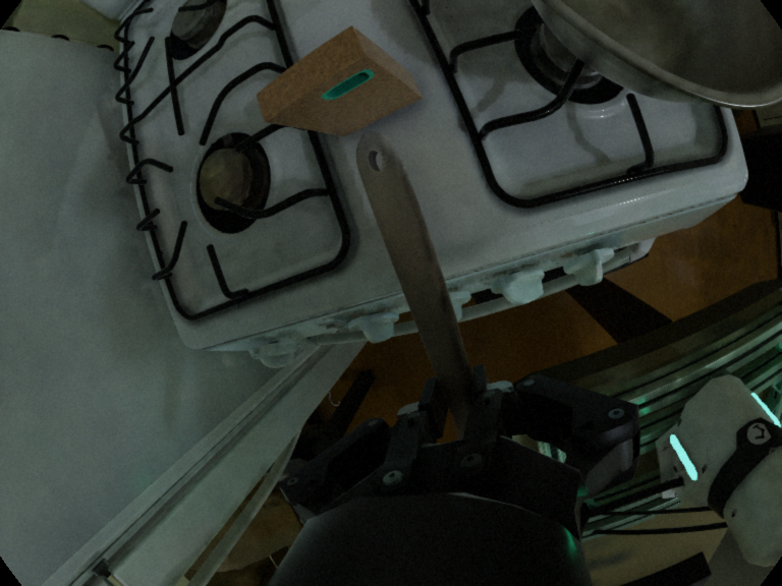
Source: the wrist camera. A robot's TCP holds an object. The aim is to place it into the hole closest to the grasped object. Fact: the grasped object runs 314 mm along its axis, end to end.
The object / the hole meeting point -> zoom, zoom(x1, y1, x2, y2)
zoom(200, 20, 490, 310)
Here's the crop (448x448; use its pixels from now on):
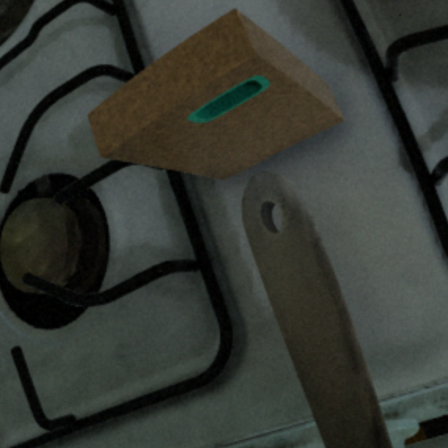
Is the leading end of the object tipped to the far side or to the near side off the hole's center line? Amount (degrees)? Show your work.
If it were straight, the object would be seen about 72° from end-on
It's seen about 71° from end-on
Its tail end leans 72 - 71 = 1° to the near side, so its leading end points to the far side
Final answer: 1° to the far side
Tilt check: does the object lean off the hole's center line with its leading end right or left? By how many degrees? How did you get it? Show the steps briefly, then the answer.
Leading end at [260, 175]
50 mm back along its center line: [311, 313]
If it were straight, that would be at [312, 312]
The difference has a component of 1.2 px left
At about 3.08 px/mm, that's 1.2 / 3.08 = 0.4 mm
Its tail end leans asin(0.4 / 50) = 0° that way
Final answer: 0°
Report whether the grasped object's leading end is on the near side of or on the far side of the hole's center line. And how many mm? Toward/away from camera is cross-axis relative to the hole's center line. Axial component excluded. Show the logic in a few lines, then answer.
Leading end at [260, 175], hole at [229, 100]
Gap along the axis ≈ 28.7 mm
Pushed straight in, it lands at [232, 105]
Its miss has a component of 6.3 px to the far side
Scale that way ≈ 1.26 px/mm
Offset = 6.3 / 1.26 = 5.0 mm
Final answer: 5.0 mm to the far side
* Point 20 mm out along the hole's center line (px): [248, 148]
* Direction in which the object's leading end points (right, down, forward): [-0.33, -0.93, -0.14]
